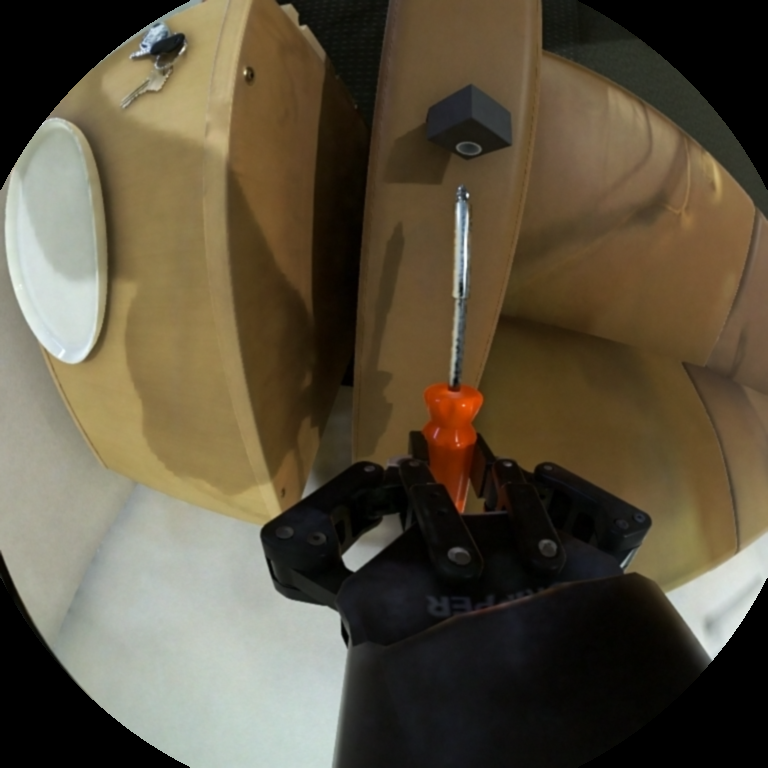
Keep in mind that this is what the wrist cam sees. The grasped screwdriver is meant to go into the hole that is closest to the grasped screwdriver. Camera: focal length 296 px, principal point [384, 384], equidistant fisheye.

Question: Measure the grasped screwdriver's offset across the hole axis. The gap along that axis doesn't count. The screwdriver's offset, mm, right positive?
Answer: -2.8 mm
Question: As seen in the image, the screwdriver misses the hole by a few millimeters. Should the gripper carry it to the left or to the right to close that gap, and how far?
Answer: To the right, 2.8 mm
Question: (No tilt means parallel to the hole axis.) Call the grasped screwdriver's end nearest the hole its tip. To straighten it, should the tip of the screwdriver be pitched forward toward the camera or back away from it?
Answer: The tip should be pitched back away from the camera.
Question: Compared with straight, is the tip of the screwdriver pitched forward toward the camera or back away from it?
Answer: The tip is pitched forward toward the camera.
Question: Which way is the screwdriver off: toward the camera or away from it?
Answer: Toward the camera, 3.2 mm.
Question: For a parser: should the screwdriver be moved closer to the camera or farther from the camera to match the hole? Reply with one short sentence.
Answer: It should be moved farther from the camera.
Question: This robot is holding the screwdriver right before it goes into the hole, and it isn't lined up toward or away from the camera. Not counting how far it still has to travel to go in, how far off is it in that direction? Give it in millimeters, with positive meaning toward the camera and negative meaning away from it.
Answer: +3.2 mm
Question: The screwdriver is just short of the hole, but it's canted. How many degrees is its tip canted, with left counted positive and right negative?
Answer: +3°
